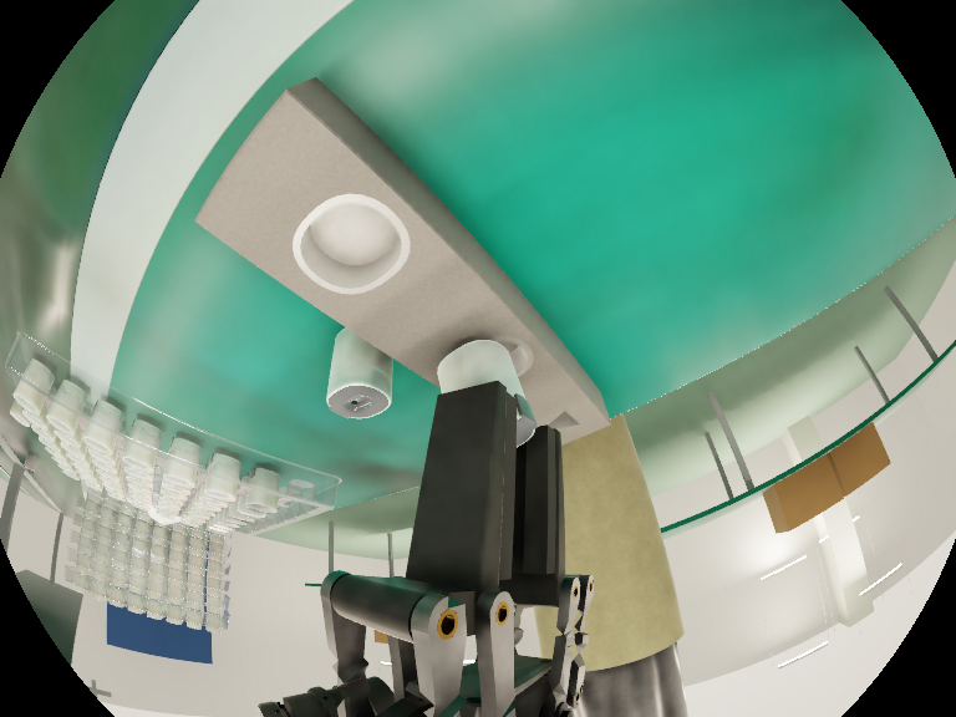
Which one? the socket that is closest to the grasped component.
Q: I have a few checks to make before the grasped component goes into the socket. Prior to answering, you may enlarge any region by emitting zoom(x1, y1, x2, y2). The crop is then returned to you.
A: zoom(400, 270, 590, 460)
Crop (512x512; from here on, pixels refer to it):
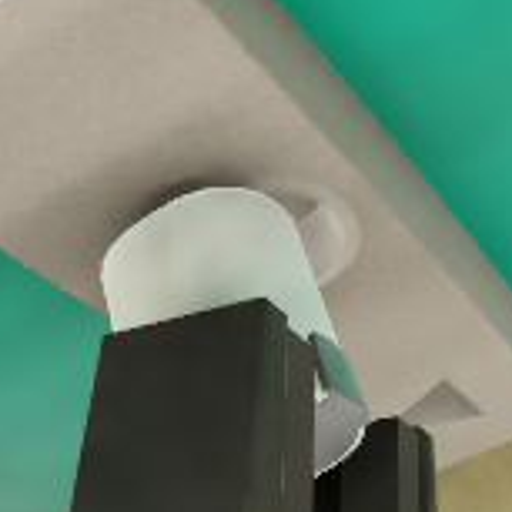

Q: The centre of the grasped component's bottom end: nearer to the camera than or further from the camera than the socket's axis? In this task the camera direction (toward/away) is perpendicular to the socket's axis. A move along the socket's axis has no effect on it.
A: nearer

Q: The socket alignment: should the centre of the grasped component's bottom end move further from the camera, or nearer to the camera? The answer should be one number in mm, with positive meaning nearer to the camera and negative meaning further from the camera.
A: -6.7

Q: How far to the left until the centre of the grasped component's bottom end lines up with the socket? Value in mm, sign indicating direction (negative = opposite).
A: -7.2

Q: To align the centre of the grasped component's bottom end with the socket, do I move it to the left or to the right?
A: right
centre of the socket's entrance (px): (247, 254)
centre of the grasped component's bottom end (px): (200, 258)
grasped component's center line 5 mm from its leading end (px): (208, 283)
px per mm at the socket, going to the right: 6.3
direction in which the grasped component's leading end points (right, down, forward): [-0.22, -0.72, 0.66]
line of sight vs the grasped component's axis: 50°
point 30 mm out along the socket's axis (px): (276, 420)
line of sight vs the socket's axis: 53°
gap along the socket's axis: 4.5 mm
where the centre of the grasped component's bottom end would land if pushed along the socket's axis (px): (197, 235)
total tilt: 7°
